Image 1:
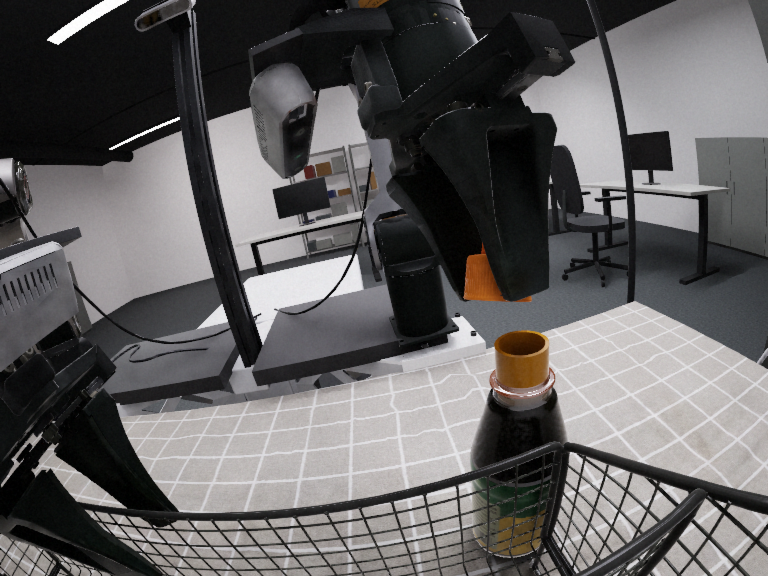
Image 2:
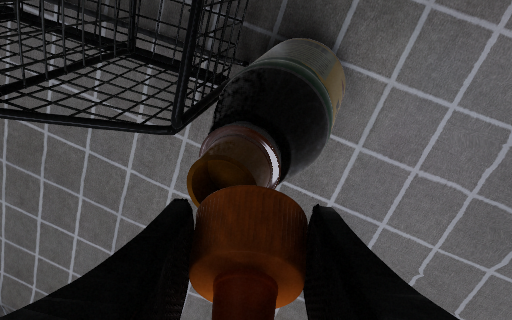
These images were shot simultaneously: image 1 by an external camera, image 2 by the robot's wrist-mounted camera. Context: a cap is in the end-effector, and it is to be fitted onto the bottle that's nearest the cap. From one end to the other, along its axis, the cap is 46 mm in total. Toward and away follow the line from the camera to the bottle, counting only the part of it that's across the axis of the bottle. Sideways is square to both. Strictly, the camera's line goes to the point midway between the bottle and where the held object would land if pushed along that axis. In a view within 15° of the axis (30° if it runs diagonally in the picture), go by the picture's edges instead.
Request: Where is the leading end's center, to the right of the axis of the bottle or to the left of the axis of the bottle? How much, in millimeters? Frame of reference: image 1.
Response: 10 mm left
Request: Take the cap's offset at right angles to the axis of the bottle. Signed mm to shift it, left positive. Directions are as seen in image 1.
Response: -10 mm
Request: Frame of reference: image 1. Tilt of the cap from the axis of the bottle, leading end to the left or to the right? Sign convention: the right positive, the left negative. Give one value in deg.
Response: -7
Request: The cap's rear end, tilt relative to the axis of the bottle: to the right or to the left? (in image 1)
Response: right
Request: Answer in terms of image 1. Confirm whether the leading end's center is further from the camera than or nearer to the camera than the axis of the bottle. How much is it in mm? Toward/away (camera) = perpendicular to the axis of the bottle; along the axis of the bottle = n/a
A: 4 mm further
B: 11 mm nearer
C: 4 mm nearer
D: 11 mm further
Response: D
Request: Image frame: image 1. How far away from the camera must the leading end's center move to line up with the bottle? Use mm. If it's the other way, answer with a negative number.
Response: -11
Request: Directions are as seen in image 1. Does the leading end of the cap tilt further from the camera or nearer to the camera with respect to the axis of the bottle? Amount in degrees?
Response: 20° nearer
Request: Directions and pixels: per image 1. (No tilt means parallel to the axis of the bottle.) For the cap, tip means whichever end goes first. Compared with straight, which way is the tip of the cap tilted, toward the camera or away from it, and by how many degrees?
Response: Toward the camera, 20°
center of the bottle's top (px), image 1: (521, 343)
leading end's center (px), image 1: (497, 300)
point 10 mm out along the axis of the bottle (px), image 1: (521, 322)
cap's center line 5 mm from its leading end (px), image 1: (498, 289)
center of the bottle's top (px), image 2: (221, 189)
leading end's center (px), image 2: (251, 222)
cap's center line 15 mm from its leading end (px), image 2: (247, 268)
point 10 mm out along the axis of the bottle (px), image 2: (210, 204)
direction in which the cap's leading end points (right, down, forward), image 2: [0.07, -0.68, 0.73]
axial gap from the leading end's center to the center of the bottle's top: 17 mm
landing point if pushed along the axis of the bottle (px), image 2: (266, 194)
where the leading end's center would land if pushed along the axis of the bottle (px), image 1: (499, 332)
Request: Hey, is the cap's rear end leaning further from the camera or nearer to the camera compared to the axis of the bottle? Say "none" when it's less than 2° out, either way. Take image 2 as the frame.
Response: further
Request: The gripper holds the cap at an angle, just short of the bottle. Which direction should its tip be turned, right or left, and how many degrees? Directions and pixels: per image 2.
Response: Right, 18 degrees
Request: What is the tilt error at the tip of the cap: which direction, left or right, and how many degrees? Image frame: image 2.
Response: Left, 18°
